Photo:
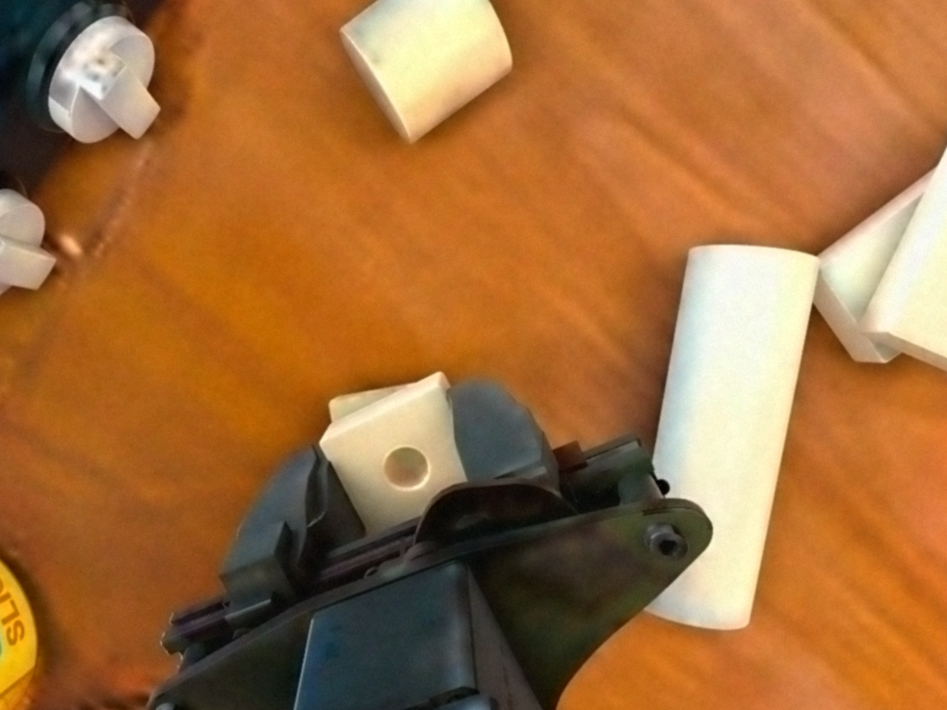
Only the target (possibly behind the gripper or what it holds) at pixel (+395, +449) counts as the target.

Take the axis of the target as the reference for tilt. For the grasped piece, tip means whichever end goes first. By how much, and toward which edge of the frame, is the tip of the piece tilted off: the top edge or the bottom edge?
10° toward the top edge
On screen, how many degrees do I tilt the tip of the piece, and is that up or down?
10°, down
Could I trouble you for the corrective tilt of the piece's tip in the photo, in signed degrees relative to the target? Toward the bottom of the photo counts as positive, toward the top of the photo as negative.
+10°
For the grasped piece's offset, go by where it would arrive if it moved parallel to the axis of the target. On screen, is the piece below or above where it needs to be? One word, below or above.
above
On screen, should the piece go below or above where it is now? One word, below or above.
below
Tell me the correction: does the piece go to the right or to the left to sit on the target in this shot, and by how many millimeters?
To the left, 4.4 millimeters
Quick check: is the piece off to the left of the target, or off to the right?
It's off to the right.
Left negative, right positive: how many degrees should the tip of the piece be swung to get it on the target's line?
-3°
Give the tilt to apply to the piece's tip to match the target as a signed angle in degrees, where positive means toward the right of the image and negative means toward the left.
-3°
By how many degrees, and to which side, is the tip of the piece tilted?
3° to the right
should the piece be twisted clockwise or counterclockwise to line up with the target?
clockwise
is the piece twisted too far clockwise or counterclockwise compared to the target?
counterclockwise
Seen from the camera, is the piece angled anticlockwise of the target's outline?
Yes
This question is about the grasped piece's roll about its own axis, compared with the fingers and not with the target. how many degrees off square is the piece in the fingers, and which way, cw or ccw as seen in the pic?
3° ccw
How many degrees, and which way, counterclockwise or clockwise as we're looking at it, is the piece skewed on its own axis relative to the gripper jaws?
3 degrees counterclockwise
